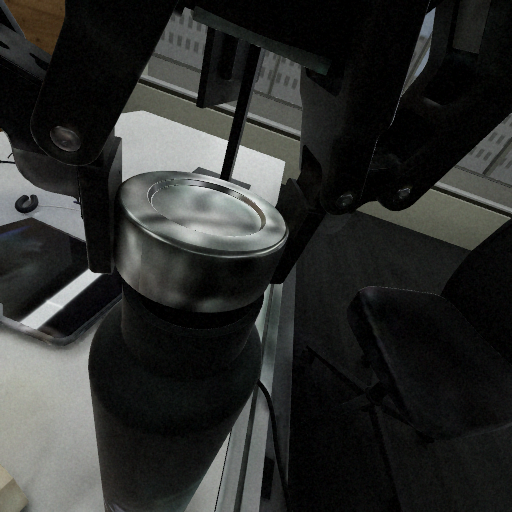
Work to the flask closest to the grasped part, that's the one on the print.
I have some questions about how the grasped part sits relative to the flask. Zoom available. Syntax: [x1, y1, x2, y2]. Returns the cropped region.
[0, 140, 300, 440]
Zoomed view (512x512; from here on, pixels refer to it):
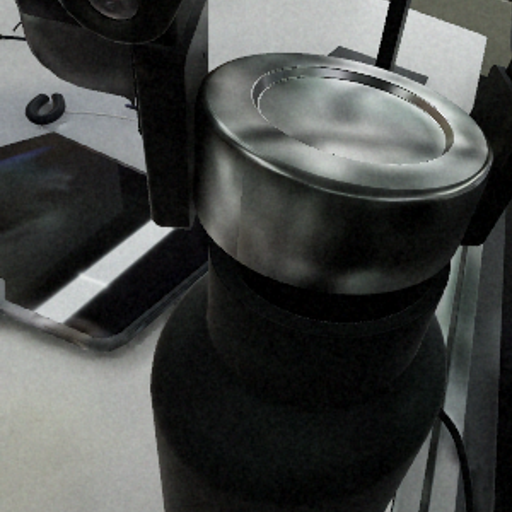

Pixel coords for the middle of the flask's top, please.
(339, 236)

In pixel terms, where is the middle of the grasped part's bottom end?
(339, 198)

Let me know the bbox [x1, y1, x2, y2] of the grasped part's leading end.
[193, 133, 460, 297]

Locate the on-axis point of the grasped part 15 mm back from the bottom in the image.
(352, 139)

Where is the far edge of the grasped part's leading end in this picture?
(353, 139)

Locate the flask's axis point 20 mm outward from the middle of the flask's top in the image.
(358, 156)

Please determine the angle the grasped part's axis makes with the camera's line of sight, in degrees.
54

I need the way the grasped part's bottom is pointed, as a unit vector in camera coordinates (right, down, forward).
[-0.30, 0.80, 0.53]

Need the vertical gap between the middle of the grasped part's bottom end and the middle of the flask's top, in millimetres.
2.6

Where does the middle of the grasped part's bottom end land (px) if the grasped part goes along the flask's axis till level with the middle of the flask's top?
(337, 207)

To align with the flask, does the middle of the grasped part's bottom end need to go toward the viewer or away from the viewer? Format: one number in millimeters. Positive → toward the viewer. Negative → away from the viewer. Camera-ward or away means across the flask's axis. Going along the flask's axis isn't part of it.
9.3

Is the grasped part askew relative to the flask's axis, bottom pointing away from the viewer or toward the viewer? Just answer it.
Toward

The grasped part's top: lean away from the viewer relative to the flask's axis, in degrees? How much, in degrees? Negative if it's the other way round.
2

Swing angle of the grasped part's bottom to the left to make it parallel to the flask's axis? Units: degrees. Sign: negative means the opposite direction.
0

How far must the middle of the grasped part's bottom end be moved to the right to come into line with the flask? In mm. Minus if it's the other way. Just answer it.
1.9
